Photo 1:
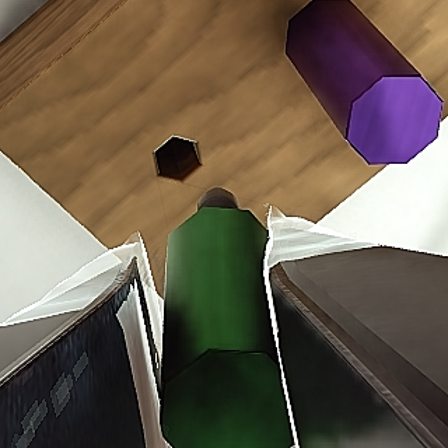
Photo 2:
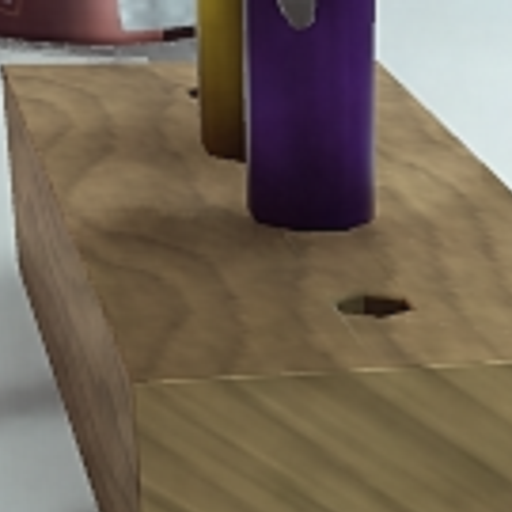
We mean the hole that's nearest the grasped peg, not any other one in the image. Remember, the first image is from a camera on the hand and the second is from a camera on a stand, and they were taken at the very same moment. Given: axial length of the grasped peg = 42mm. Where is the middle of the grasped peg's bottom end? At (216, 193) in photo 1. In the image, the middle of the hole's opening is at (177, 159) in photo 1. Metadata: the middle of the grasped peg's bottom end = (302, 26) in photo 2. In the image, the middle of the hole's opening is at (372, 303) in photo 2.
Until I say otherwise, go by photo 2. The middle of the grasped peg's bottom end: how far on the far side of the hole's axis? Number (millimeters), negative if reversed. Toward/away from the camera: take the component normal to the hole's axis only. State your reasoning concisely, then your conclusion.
Photo 2: leading end at (302, 26), hole at (372, 303)
Photo 1: leading end at (216, 193), hole at (177, 159)
Let g be the gap along the axis, d the offset away from photo 2's camera, and s the offset to the right in photo 2
s ≈ -5.3 mm
In photo 2 it looks 21.9 mm out along the axis: 0.95 g + 0.3 d = 21.9
In photo 1 it looks 3.2 mm across the axis (right is positive): 0.97 d + 0.24 s = 3.2
Solving: g = 21.6 mm, d = 4.6 mm
Answer: 4.6

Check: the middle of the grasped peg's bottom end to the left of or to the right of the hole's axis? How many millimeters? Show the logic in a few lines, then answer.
Leading end at (302, 26), hole at (372, 303)
Gap along the axis ≈ 21.6 mm
Pushed straight in, it lands at (308, 286)
Its miss has a component of 63.7 px left
Scale that way ≈ 11.93 px/mm
Offset = 63.7 / 11.93 = 5.3 mm
Answer: 5.3 mm left
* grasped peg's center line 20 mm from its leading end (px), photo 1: (222, 276)
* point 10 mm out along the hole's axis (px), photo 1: (188, 196)
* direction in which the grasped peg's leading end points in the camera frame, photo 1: [-0.02, -0.23, 0.97]
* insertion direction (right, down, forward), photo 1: [-0.17, -0.33, 0.93]
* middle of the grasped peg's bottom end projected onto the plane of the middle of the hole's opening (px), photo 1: (189, 112)

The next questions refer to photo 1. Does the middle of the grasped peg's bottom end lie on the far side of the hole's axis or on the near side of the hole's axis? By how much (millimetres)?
6.2 mm to the near side

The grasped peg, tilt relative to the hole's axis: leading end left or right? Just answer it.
right

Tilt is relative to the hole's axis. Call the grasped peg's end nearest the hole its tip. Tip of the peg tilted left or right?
Right
